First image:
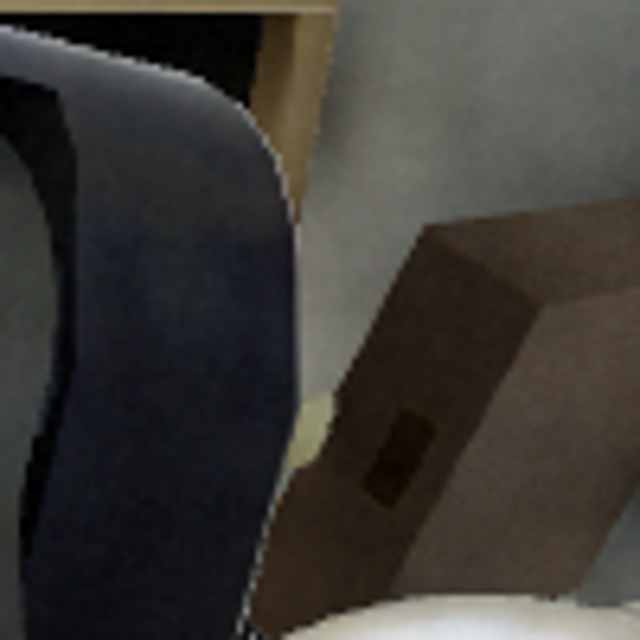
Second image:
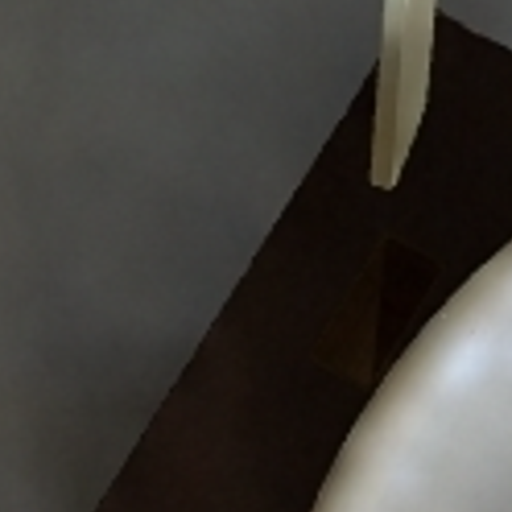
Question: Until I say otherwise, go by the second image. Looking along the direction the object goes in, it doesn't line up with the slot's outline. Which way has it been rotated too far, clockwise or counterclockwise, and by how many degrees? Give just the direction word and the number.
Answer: counterclockwise 10
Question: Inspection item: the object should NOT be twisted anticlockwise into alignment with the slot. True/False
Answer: True
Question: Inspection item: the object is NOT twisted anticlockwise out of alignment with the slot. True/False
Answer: False
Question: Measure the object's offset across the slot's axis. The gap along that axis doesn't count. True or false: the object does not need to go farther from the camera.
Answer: True
